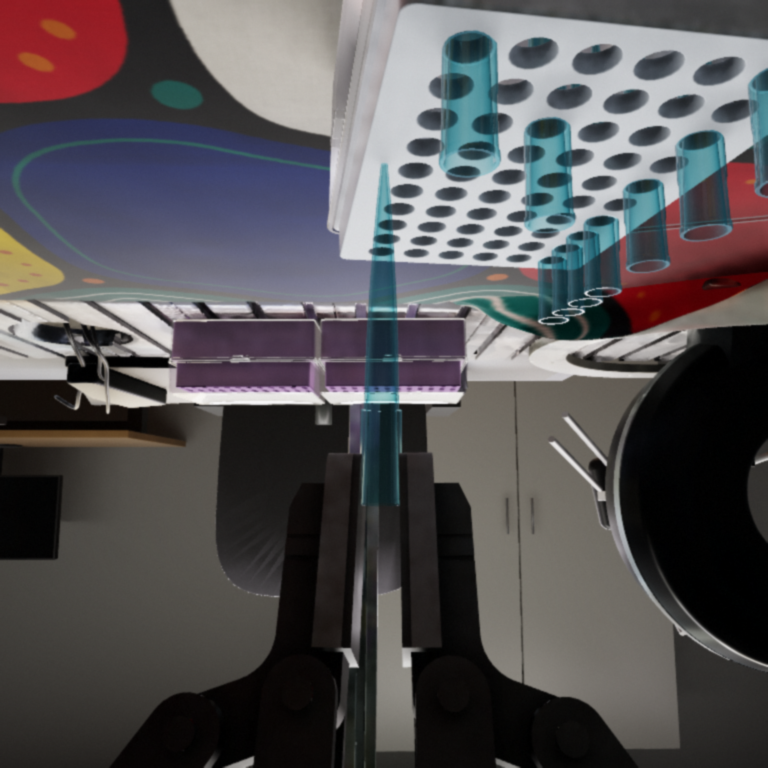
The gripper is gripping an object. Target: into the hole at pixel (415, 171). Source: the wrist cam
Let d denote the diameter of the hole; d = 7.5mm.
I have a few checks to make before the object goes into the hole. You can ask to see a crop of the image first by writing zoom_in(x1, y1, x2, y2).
zoom_in(280, 90, 490, 300)
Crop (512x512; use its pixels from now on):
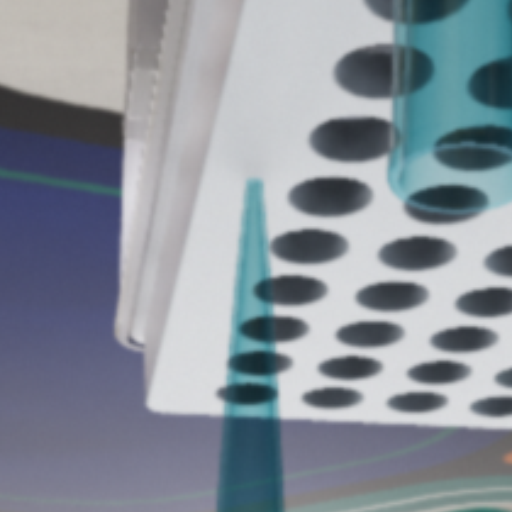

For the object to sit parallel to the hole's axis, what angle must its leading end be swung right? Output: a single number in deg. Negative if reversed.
-0.7

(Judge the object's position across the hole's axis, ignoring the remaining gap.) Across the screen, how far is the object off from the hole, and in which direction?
6.7 mm to the left

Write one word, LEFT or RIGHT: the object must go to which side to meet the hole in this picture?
RIGHT

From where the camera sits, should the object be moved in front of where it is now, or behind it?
behind

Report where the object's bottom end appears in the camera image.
x=254, y=181

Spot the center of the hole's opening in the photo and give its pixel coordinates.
x=330, y=197

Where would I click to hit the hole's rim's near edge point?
x=331, y=177

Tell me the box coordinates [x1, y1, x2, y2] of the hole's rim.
[288, 178, 372, 216]

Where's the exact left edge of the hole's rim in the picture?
x=288, y=198

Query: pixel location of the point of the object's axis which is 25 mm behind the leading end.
x=251, y=463

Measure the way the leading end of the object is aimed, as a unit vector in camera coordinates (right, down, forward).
[0.01, -0.99, 0.10]

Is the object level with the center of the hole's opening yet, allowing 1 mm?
yes

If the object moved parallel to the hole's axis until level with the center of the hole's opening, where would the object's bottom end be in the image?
x=254, y=179

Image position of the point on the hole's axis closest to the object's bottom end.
x=330, y=200
